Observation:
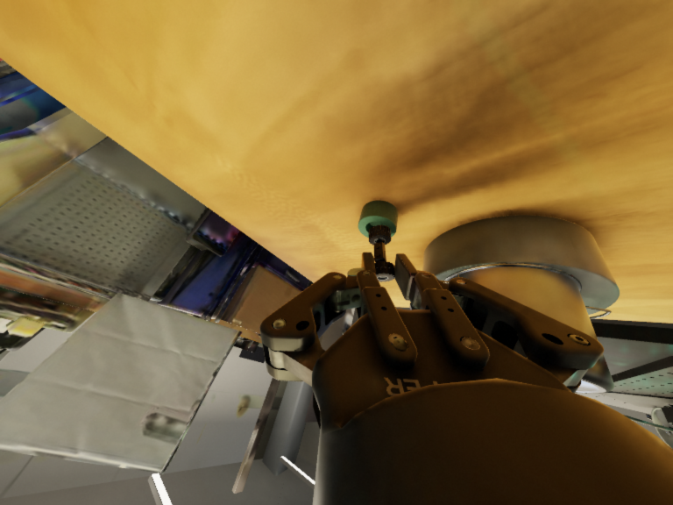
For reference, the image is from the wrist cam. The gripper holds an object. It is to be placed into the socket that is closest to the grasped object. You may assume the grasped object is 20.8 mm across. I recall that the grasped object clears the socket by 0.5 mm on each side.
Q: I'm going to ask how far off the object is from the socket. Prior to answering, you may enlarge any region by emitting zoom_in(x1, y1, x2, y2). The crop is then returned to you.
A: zoom_in(350, 190, 450, 290)
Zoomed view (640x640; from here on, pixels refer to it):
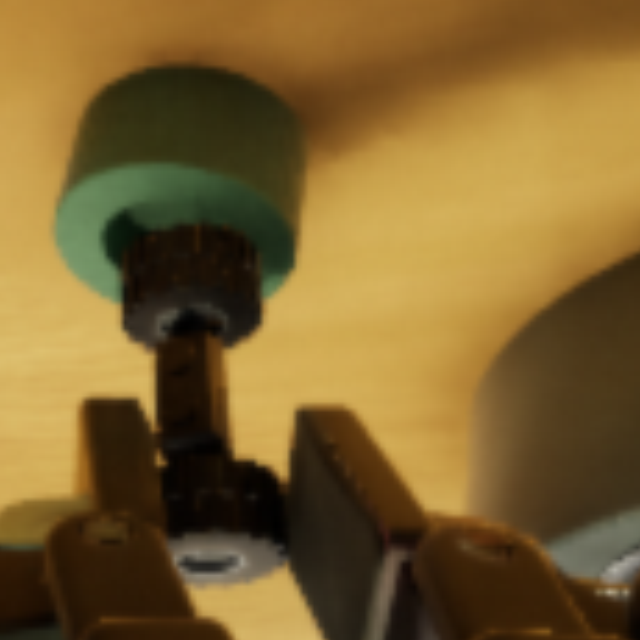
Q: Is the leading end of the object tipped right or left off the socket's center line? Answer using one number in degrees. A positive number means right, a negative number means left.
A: -11.9
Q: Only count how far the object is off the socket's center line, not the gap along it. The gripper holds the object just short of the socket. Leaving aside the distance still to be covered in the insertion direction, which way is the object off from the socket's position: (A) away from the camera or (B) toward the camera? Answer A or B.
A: B
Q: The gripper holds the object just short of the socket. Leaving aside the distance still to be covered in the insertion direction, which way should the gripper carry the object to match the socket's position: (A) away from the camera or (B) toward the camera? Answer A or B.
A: A
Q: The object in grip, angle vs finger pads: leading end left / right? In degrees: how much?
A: left, 0.1 deg
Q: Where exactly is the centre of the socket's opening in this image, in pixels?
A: (171, 247)
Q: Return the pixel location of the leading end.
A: (187, 260)
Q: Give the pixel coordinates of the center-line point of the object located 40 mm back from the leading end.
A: (205, 502)
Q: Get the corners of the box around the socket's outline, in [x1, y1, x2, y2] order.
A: [101, 200, 243, 291]
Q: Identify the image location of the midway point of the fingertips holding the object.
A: (208, 468)
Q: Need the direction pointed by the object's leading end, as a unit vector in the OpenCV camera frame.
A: [0.05, -0.88, 0.48]
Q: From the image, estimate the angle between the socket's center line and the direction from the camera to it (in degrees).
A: 51.2 deg
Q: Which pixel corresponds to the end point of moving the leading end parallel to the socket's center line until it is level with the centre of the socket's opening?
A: (191, 241)
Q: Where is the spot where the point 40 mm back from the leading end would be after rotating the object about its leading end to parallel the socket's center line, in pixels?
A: (145, 490)
